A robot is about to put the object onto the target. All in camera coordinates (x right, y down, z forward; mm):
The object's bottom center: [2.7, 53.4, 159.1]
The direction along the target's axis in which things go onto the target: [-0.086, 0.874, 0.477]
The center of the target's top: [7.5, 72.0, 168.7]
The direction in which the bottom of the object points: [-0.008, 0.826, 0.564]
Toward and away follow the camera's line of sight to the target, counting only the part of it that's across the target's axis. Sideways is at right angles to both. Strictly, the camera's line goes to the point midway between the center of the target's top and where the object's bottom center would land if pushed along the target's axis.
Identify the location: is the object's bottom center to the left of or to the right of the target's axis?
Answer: Left
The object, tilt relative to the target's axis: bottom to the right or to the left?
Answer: Right
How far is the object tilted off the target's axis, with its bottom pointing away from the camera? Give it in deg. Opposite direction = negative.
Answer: 6
